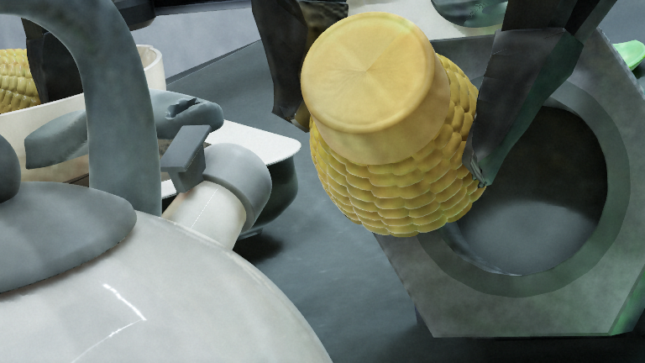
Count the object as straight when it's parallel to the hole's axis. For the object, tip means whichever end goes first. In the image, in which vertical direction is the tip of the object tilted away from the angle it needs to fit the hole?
Down
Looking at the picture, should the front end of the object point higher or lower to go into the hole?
higher
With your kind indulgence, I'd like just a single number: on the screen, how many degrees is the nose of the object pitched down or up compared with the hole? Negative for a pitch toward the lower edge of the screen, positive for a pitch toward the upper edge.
-18.0°
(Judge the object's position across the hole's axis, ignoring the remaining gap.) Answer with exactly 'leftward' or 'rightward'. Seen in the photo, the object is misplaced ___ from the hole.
leftward
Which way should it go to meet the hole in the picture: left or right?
Right
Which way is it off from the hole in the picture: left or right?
Left
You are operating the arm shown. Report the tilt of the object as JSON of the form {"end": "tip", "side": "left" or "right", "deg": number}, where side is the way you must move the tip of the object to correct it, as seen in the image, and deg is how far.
{"end": "tip", "side": "right", "deg": 3.9}
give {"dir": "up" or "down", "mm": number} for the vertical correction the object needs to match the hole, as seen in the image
{"dir": "down", "mm": 5}
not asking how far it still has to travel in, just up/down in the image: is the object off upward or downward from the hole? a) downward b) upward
b
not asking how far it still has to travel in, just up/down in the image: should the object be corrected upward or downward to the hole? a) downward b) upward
a
